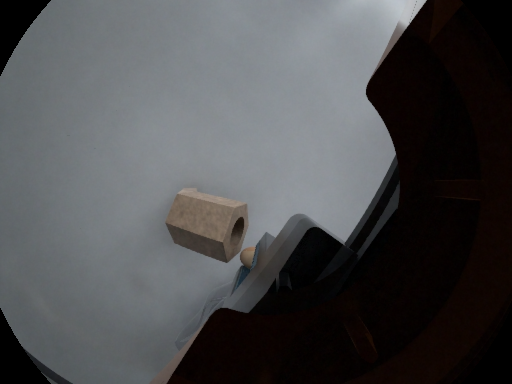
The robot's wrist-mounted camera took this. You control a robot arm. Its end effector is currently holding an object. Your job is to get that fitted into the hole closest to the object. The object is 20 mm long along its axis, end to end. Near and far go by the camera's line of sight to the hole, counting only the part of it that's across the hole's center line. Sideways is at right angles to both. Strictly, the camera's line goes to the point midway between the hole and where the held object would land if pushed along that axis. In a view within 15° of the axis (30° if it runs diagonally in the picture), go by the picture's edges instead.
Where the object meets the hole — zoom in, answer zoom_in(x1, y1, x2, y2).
zoom_in(180, 200, 280, 300)
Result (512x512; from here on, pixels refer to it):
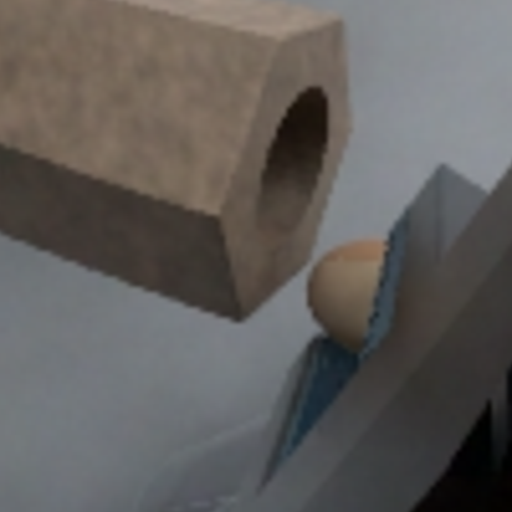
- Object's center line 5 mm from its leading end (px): [353, 289]

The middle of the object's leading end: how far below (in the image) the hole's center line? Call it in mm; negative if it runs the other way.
10.8

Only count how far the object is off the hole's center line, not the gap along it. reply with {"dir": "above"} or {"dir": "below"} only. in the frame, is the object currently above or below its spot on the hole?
{"dir": "below"}
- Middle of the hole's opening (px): [295, 166]
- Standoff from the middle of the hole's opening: 3.0 mm
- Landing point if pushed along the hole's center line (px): [285, 268]

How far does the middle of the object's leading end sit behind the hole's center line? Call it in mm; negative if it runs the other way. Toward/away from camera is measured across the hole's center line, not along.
6.2

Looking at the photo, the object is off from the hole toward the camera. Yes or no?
No

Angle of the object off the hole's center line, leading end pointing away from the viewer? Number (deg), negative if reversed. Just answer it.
2
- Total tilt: 2°
